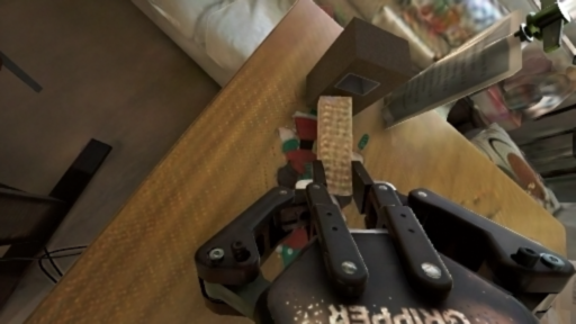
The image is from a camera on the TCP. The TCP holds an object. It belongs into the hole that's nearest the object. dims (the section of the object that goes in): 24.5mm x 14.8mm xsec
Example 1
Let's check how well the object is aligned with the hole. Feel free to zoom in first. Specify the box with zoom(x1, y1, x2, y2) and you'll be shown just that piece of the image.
zoom(240, 20, 440, 220)
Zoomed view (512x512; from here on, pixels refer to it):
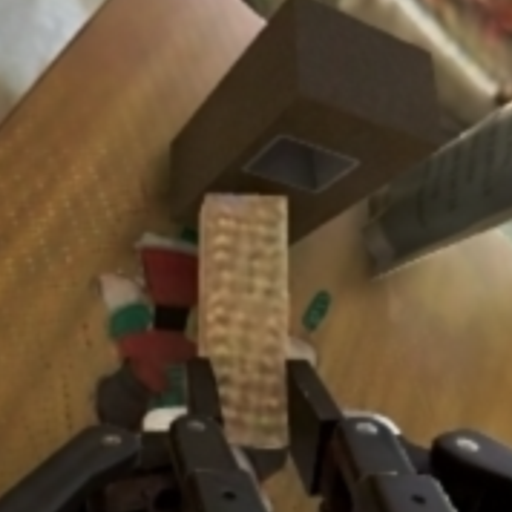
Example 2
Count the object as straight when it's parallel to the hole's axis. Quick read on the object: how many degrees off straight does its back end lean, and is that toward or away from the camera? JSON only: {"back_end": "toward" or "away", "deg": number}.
{"back_end": "away", "deg": 6}
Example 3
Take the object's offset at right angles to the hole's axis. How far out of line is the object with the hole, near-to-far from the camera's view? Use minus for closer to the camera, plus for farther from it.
+6.4 mm
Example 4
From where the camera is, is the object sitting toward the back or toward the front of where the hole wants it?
back
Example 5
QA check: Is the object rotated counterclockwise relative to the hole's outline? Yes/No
Yes
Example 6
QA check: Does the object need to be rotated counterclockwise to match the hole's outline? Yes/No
No
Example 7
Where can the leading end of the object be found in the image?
(241, 204)
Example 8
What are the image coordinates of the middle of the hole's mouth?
(300, 166)
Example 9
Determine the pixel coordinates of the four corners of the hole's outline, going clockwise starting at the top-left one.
(245, 169), (281, 136), (356, 162), (316, 191)
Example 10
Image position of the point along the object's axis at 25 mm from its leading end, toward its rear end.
(241, 281)
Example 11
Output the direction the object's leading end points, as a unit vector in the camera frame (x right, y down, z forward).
[0.03, -0.98, 0.17]
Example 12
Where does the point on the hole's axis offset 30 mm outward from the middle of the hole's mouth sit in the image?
(305, 258)
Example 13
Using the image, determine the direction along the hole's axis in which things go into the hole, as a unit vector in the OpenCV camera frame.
[0.04, -0.96, 0.27]
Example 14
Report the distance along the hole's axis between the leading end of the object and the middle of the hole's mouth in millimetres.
7.0 mm
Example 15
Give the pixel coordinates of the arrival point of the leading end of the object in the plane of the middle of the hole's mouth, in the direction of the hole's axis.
(240, 185)
